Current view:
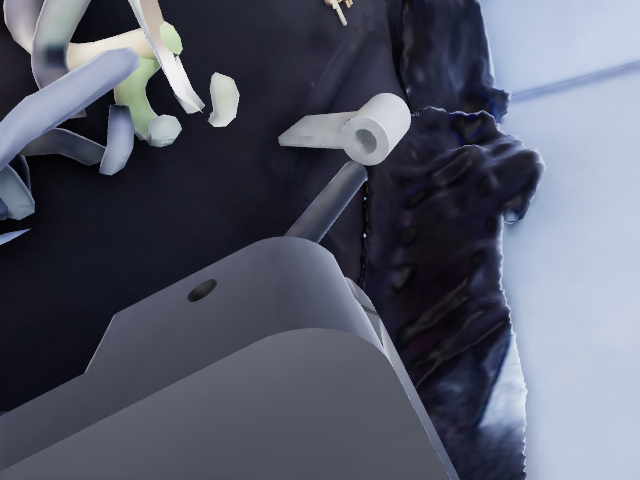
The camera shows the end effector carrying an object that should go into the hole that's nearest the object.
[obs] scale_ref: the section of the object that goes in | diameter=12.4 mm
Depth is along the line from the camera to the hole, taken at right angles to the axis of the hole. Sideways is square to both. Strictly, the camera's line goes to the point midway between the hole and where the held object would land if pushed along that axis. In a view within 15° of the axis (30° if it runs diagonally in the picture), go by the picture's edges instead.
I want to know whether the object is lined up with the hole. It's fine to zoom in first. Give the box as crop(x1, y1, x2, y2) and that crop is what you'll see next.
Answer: crop(270, 90, 420, 240)
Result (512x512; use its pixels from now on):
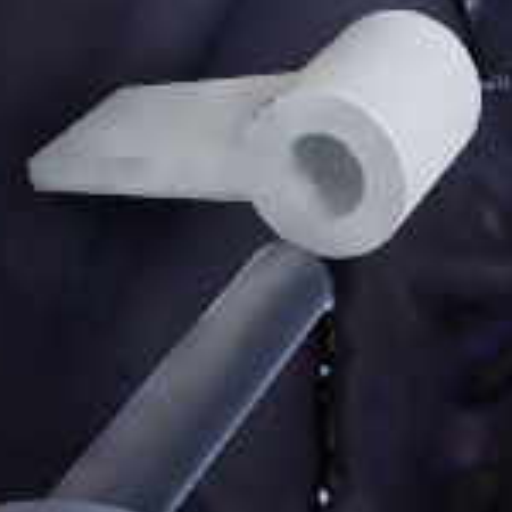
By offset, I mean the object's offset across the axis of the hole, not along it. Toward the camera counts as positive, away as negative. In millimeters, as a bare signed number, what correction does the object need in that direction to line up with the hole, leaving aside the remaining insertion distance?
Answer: 6.5
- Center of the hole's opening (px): (321, 177)
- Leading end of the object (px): (291, 280)
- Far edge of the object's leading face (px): (268, 305)
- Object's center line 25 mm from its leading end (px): (212, 378)
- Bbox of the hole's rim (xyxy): [280, 133, 364, 219]
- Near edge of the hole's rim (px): (348, 146)
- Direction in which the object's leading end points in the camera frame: [0.46, -0.61, 0.64]
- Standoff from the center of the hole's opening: 13.3 mm
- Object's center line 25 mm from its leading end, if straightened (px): (209, 375)
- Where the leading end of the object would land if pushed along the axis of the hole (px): (330, 236)
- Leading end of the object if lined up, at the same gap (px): (281, 220)
